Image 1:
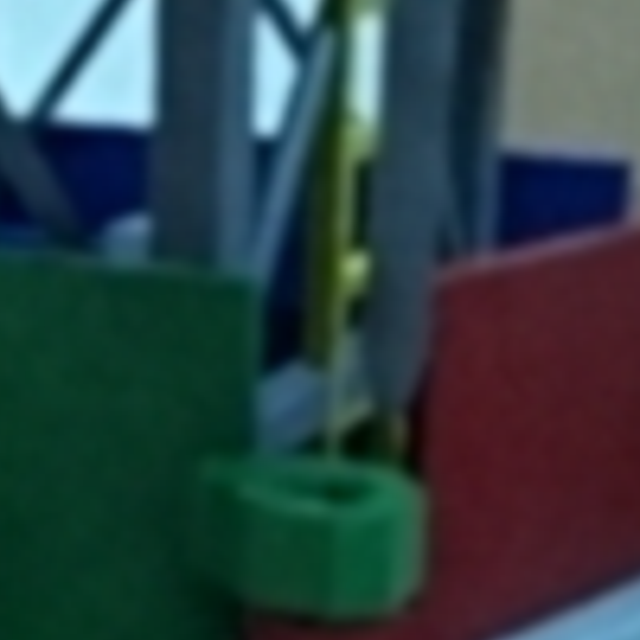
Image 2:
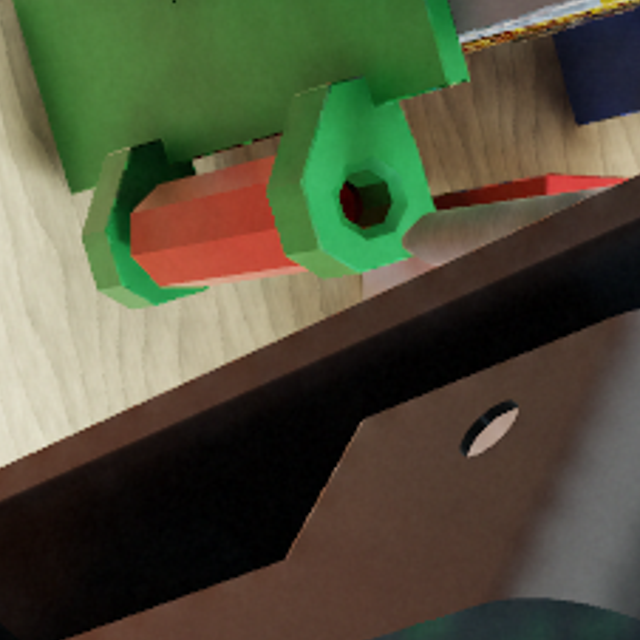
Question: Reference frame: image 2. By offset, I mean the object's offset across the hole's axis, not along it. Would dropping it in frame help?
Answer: No
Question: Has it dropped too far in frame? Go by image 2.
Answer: Yes
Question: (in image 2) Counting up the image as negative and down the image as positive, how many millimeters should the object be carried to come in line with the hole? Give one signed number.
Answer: -5.8 mm
